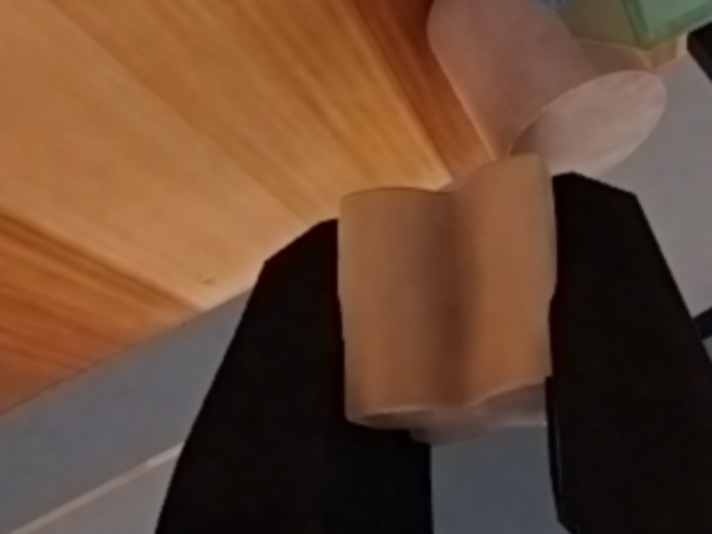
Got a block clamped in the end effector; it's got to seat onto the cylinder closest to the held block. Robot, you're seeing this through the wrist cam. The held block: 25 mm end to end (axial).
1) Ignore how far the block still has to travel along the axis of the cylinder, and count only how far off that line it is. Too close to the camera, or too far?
Too close.

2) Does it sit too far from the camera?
No.

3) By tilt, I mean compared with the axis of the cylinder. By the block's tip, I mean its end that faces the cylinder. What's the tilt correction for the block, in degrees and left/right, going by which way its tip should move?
20° left

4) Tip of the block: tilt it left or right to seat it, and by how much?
Left by 20°

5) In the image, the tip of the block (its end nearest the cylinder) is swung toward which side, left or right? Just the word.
right

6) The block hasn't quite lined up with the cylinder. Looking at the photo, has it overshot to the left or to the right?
It has overshot to the left.

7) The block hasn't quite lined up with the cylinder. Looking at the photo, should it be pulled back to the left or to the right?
It should be pulled back to the right.
